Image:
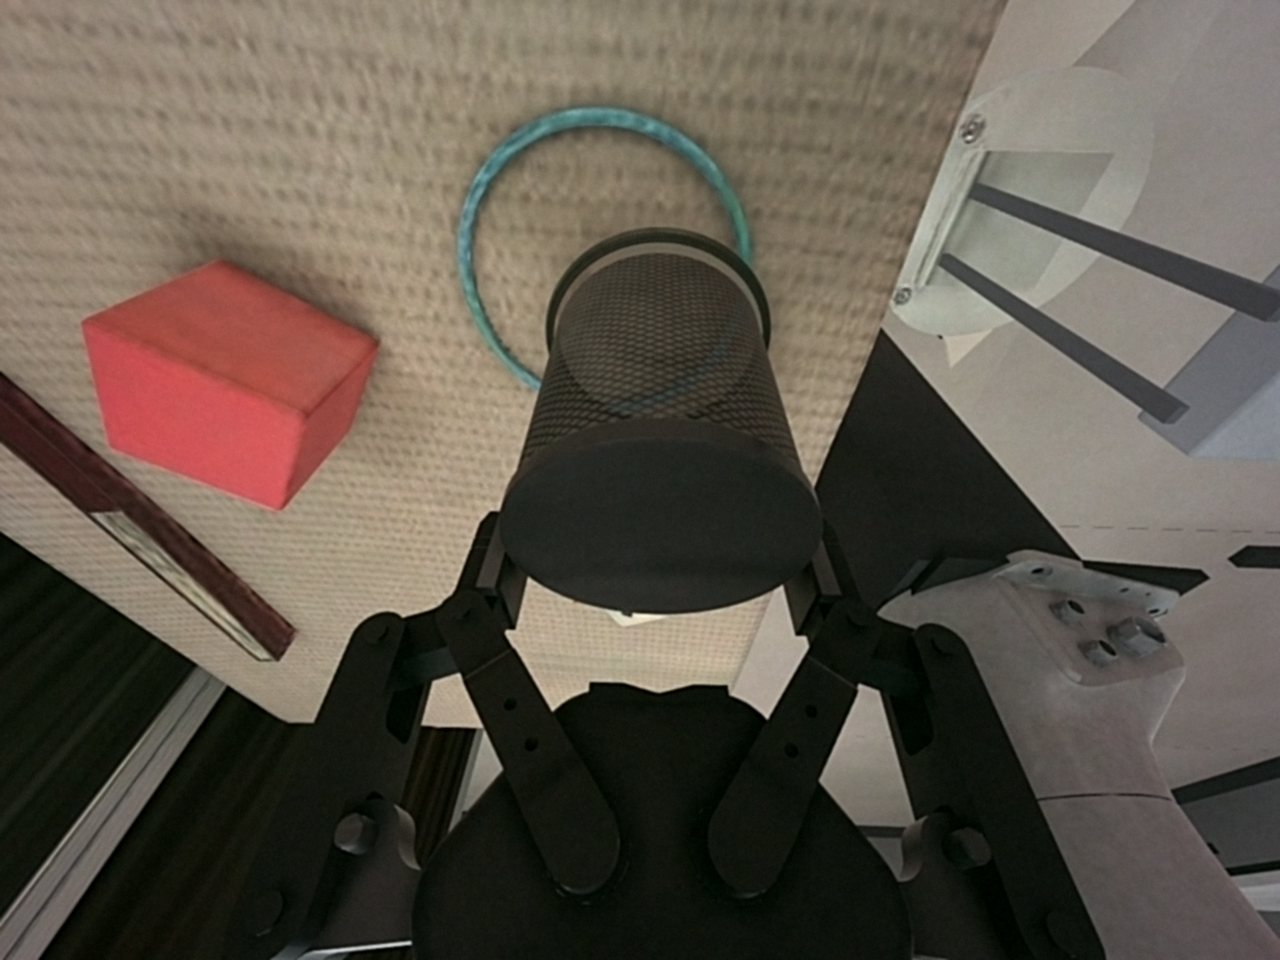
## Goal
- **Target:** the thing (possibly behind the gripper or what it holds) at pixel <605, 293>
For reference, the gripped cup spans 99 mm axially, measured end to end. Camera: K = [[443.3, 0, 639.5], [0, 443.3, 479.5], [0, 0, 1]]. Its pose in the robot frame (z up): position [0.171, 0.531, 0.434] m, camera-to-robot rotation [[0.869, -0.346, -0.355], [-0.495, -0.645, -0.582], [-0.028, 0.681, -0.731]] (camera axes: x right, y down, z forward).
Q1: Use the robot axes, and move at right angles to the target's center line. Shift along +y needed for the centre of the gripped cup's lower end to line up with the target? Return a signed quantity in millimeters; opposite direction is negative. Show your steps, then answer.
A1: Move right ≈ -24.5 mm, along [0.80, -0.60, 0.00]
Move to the far side ≈ -5.1 mm, along [-0.60, -0.80, 0.00]
y: -24.5 × -0.6 + -5.1 × -0.8 = 18.8 mm
=> 18.8

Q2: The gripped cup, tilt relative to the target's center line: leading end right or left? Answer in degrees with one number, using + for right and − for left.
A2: -1

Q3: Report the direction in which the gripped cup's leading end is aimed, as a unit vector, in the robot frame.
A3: [0.06, 0.10, -0.99]

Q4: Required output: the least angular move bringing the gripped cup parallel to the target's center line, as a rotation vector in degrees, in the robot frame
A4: [-6, 3, 0]

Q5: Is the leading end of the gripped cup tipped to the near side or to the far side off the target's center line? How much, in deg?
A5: 7 degrees to the near side

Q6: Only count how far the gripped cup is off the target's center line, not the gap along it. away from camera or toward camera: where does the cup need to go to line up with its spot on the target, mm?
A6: toward camera, 5.1 mm

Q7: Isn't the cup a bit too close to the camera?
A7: No
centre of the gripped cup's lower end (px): [657, 342]
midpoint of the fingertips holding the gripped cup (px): [655, 505]
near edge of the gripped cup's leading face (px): [676, 226]
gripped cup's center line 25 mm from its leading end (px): [656, 380]
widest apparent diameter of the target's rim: 289 px
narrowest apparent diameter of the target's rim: 269 px
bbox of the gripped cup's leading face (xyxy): [547, 225, 768, 423]
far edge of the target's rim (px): [597, 407]
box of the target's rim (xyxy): [466, 123, 741, 407]
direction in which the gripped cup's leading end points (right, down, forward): [0.03, -0.76, 0.64]
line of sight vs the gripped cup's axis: 33 degrees
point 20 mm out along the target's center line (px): [601, 311]
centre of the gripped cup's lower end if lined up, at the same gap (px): [598, 323]
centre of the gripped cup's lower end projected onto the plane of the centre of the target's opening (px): [657, 311]
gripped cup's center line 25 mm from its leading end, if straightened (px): [657, 373]
